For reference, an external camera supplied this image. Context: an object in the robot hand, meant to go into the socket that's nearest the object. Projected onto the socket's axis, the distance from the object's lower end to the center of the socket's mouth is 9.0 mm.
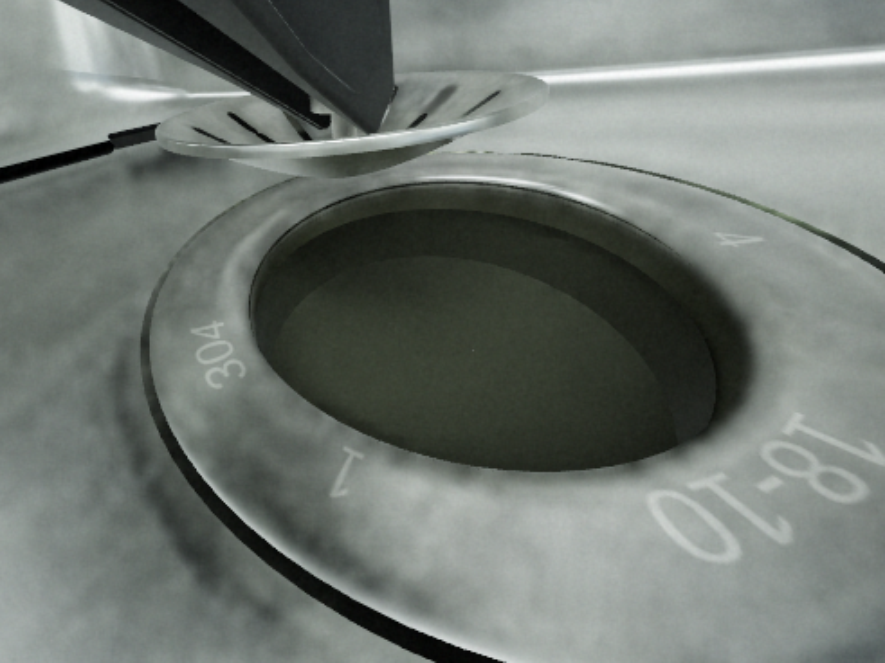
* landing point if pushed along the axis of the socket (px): (347,196)
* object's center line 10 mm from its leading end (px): (341,124)
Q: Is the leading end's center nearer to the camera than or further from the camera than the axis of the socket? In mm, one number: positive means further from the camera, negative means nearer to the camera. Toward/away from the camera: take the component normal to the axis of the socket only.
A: 21.9
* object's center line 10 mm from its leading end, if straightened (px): (340,124)
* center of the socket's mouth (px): (444,234)
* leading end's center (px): (344,164)
